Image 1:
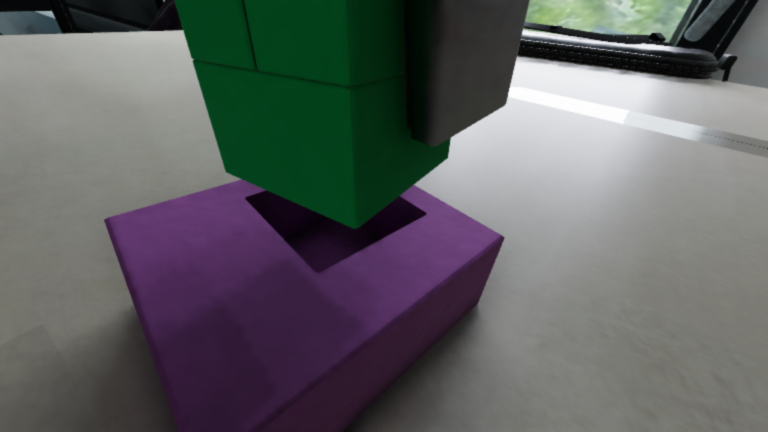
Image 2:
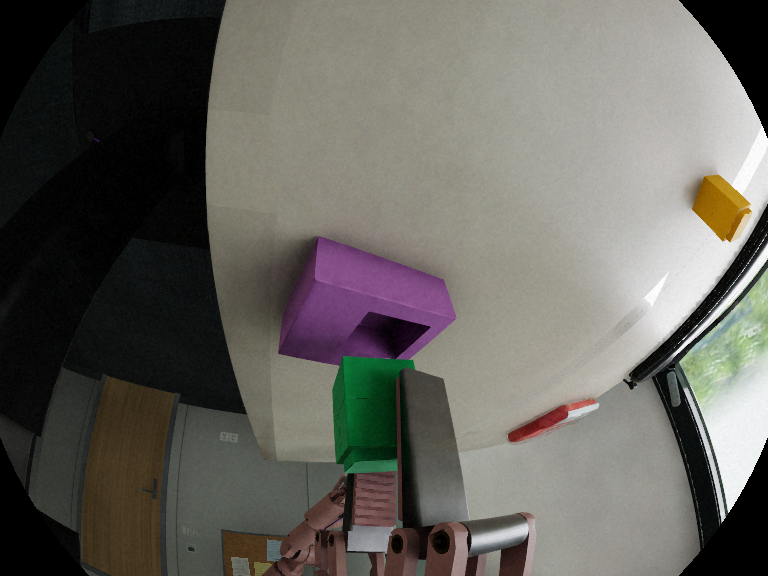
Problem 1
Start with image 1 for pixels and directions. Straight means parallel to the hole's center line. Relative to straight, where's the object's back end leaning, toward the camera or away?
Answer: It's leaning away from the camera.
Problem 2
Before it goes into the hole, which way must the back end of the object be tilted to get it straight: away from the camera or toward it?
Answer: The back end must be tilted 2° toward the camera.
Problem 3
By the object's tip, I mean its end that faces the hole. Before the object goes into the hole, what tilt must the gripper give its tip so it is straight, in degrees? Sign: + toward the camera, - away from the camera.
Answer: -2°
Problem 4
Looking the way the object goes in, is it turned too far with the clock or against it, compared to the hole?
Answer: Against it
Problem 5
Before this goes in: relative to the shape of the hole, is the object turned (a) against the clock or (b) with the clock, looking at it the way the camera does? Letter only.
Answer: a
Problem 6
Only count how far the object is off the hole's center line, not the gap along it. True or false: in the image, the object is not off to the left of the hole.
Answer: True
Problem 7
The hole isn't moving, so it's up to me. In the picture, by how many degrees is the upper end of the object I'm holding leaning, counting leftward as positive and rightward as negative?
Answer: 3°
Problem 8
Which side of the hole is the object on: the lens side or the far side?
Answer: the lens side
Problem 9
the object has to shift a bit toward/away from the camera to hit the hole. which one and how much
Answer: away, 10 mm
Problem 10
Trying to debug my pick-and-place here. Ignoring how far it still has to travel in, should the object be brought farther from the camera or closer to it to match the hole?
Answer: Farther
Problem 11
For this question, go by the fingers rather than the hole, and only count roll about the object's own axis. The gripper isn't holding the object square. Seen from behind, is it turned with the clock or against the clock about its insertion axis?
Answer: It's turned against the clock.
